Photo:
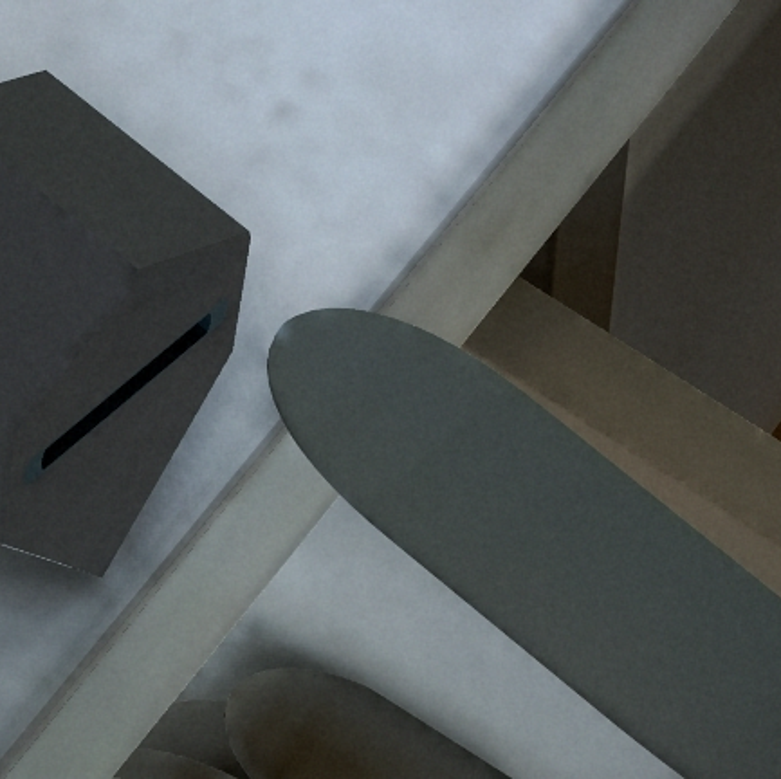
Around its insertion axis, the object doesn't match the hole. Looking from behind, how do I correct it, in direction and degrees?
Clockwise by 2°

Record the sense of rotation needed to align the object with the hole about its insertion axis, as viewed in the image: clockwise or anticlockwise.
clockwise

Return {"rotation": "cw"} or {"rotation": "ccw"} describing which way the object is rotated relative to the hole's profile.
{"rotation": "ccw"}

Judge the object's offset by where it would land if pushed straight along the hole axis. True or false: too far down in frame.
False

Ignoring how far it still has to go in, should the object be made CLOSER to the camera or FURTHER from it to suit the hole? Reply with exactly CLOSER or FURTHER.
CLOSER

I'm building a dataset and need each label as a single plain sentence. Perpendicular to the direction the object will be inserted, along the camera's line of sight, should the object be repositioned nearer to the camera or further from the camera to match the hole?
It should be repositioned nearer to the camera.

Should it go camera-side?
Yes.
